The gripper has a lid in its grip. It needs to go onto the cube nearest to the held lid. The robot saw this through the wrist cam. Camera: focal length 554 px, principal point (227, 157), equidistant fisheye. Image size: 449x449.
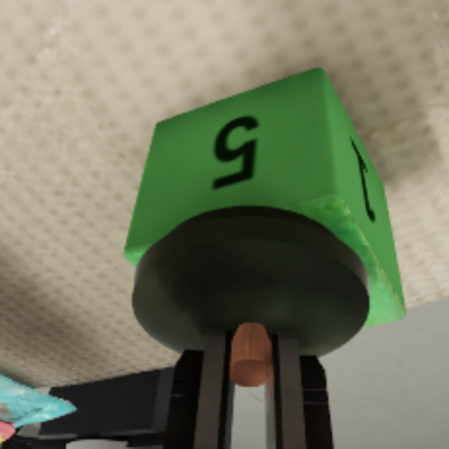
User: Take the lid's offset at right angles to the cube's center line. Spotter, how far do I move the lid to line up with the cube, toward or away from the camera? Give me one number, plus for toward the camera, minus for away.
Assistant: -13.2 mm

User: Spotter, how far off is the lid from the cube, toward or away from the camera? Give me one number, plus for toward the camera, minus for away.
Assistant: +13.2 mm

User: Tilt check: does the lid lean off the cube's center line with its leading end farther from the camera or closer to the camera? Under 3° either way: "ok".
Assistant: ok

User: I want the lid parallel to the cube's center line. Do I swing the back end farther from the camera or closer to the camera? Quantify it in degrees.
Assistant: 0°
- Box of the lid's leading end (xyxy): [155, 205, 348, 322]
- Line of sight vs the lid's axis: 53°
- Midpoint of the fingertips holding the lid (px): (249, 373)
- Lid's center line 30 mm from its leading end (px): (248, 363)
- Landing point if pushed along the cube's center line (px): (251, 267)
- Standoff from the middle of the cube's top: 1.9 mm

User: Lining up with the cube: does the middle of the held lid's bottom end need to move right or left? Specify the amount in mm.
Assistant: Right, 6.9 mm

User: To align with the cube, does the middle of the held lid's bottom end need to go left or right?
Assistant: Right
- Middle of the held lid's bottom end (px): (251, 272)
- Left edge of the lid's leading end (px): (155, 269)
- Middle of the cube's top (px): (273, 293)
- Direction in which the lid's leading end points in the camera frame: [0.05, -0.66, 0.75]

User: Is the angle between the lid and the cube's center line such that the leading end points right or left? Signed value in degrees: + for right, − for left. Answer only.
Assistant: -1
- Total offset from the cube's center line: 14.8 mm
